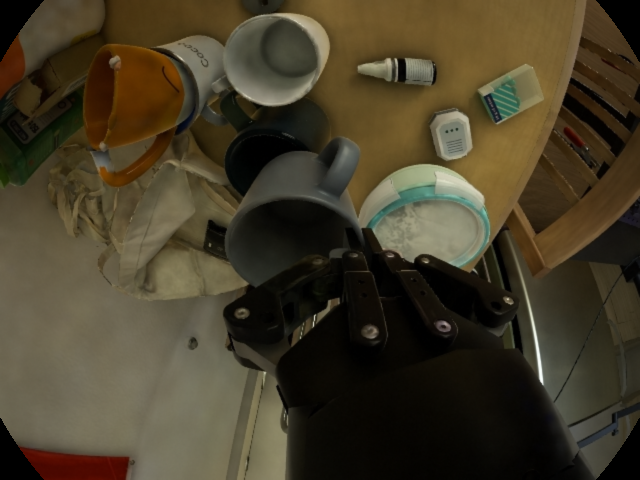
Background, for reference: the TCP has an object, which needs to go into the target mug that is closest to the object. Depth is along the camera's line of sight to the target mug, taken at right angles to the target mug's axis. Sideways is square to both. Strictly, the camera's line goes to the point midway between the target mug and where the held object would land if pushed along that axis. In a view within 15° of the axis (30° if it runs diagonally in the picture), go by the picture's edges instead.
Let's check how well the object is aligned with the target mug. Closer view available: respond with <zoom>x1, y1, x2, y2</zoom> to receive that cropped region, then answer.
<zoom>120, 70, 410, 360</zoom>
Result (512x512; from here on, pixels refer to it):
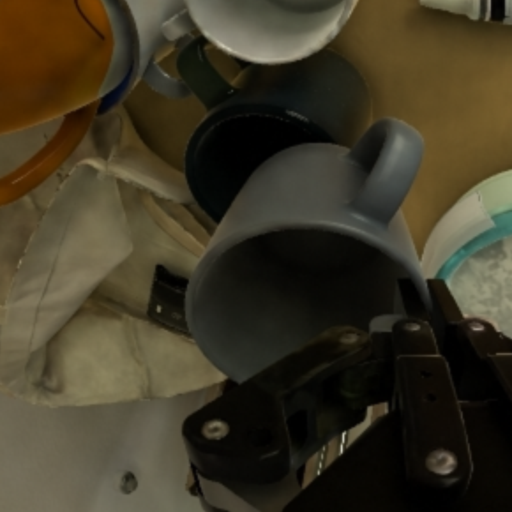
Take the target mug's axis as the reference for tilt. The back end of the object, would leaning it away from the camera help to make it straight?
Yes
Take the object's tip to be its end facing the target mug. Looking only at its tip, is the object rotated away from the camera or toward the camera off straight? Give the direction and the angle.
Away from the camera, 14°
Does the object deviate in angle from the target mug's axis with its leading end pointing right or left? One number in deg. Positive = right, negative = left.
-4
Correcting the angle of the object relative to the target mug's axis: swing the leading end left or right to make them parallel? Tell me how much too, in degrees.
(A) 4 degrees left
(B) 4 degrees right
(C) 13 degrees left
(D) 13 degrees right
B
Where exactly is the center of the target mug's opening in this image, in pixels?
(263, 185)
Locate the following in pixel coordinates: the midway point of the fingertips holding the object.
(417, 301)
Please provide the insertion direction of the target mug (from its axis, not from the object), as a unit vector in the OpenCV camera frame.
[0.14, -0.78, 0.61]
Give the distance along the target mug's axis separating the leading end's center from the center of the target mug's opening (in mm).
14
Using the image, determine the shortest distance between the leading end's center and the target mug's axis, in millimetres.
33
